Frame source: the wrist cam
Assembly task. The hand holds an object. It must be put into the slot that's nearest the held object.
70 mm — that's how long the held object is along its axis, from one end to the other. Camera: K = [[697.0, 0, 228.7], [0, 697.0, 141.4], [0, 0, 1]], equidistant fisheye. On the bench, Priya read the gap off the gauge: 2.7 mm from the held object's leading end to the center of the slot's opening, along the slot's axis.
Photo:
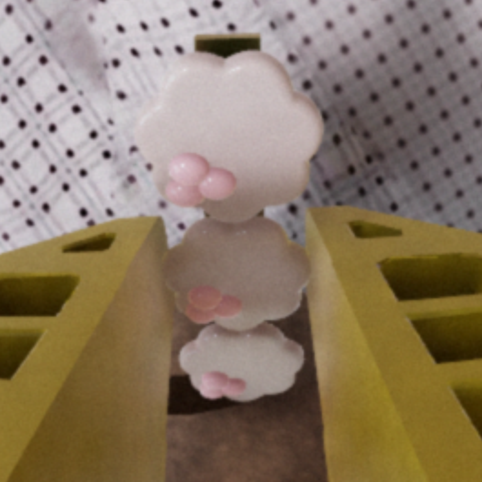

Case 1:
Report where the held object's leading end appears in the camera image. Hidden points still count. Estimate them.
[243, 396]
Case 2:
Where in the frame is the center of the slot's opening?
[200, 388]
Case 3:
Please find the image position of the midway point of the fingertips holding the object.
[236, 248]
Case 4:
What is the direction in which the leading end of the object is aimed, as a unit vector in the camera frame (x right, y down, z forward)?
[0.04, 0.74, 0.67]
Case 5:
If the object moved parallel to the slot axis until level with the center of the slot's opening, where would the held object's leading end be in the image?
[244, 403]
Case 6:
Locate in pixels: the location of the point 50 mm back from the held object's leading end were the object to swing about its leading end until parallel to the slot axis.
[235, 189]
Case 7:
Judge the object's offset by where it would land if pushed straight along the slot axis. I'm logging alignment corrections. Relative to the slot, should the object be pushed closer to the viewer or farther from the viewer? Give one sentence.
It should be pushed farther from the viewer.
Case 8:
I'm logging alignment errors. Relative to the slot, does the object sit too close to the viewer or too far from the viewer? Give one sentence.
It sits too close to the viewer.
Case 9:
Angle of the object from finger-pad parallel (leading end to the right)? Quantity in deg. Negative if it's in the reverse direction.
-2
